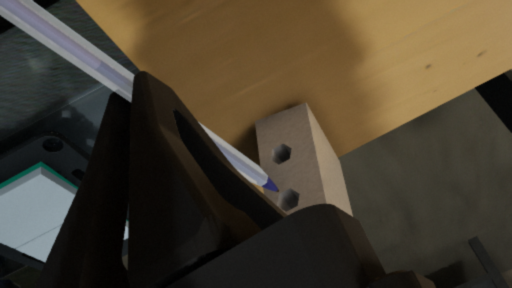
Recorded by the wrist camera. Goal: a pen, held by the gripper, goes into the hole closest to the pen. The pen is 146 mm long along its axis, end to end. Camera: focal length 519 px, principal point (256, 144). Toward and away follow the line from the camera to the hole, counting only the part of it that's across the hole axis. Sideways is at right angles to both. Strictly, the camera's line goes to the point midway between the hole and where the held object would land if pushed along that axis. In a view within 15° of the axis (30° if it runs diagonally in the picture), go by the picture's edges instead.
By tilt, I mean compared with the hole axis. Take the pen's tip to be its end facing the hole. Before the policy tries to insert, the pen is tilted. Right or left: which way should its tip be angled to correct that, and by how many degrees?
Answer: Left, 9.7 degrees
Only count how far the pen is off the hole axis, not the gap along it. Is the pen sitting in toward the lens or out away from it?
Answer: in
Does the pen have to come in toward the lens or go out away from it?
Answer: out
